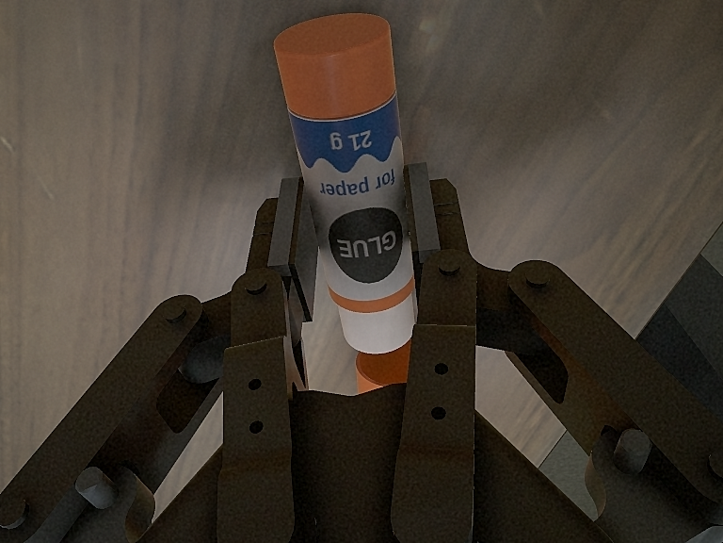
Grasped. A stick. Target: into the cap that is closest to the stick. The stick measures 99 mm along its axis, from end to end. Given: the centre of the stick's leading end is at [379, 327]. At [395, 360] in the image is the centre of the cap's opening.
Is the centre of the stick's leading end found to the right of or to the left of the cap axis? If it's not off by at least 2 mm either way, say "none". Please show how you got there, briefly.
Leading end at [379, 327], cap at [395, 360]
Gap along the axis ≈ 13.3 mm
Pushed straight in, it lands at [380, 357]
Its miss has a component of 15.0 px to the left
Scale that way ≈ 2.83 px/mm
Offset = 15.0 / 2.83 = 5.3 mm
Answer: Left
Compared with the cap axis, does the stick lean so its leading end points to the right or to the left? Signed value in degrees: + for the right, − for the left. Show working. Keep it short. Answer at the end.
Leading end at [379, 327]
50 mm back along its center line: [359, 205]
If it were straight, that would be at [374, 192]
The difference has a component of 14.8 px to the left
At about 3.39 px/mm, that's 14.8 / 3.39 = 4.4 mm
Its tail end leans asin(4.4 / 50) = 5° that way, so its leading end points to the right
Answer: +5
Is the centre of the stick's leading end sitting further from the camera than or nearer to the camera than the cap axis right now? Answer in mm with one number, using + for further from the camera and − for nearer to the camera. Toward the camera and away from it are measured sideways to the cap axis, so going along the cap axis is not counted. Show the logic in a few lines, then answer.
Leading end at [379, 327], cap at [395, 360]
Gap along the axis ≈ 13.3 mm
Pushed straight in, it lands at [380, 357]
Its miss has a component of 3.3 px further from the camera
Scale that way ≈ 1.82 px/mm
Offset = 3.3 / 1.82 = 1.8 mm
Answer: +1.8
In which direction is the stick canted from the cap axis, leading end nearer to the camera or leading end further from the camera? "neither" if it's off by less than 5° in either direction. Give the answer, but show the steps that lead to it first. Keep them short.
If it were straight, the stick would be seen about 54° from end-on
It's seen about 45° from end-on
Its tail end leans 54 - 45 = 9° nearer to the camera, so its leading end points further from the camera
Answer: Further
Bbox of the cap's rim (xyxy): [359, 338, 430, 384]
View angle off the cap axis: 50°
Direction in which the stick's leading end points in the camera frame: [0.13, 0.76, 0.63]
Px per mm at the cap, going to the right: 2.8
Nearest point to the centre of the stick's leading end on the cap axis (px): [394, 329]
